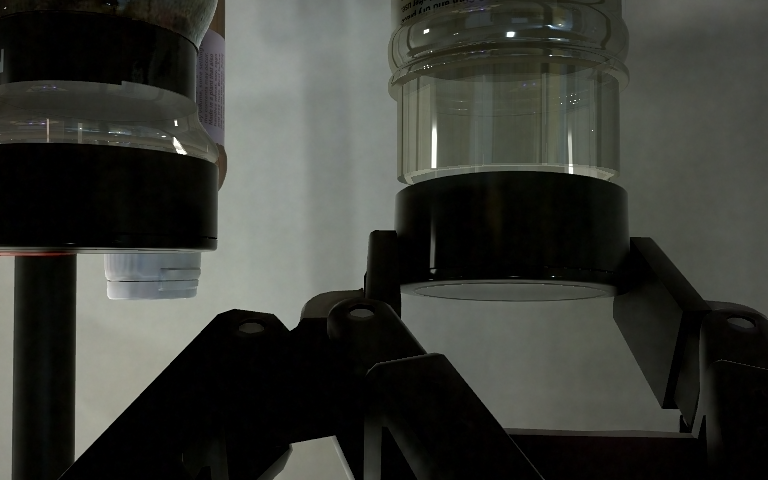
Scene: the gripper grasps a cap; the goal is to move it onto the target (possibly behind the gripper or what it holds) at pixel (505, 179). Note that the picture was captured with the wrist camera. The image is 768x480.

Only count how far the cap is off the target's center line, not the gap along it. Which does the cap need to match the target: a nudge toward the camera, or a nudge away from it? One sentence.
It needs a nudge toward the camera.

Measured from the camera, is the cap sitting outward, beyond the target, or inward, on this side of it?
Outward

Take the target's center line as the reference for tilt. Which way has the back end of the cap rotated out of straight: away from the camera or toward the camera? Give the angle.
Toward the camera, 7°

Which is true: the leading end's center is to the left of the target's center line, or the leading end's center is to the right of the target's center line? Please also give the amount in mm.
right, 0.5 mm

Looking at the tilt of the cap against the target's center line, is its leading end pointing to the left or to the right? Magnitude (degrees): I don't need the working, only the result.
0°
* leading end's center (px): (508, 200)
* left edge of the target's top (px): (403, 181)
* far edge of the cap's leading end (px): (508, 221)
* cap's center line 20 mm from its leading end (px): (508, 283)
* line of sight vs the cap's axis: 77°
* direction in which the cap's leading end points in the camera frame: [0.03, -0.99, 0.17]
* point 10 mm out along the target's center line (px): (506, 222)
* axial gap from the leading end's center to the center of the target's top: 4.5 mm
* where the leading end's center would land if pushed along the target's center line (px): (508, 181)
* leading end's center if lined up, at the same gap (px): (506, 198)
